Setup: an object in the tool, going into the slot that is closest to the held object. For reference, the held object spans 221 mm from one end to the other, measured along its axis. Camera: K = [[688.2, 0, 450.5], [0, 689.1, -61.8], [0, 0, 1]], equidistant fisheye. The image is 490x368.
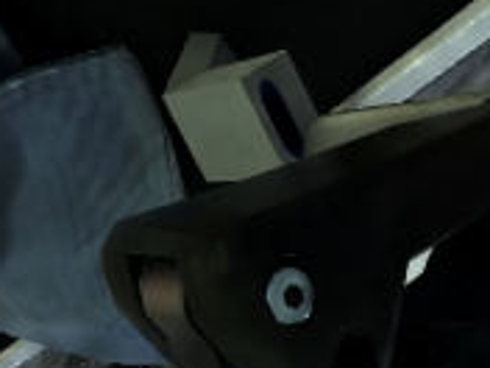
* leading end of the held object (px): x=312, y=152
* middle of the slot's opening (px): x=282, y=119
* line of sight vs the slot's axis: 37°
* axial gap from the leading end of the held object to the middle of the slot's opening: 5.4 mm
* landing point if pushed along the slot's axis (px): x=301, y=153

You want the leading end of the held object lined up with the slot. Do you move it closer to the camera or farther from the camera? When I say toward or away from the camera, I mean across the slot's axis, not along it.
closer

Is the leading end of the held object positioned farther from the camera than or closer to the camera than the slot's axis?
farther

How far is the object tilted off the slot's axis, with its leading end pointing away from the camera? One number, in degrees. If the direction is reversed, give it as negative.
-2

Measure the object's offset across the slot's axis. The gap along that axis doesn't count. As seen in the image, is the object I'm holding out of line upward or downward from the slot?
downward

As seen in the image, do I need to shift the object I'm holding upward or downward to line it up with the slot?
upward
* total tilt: 5°
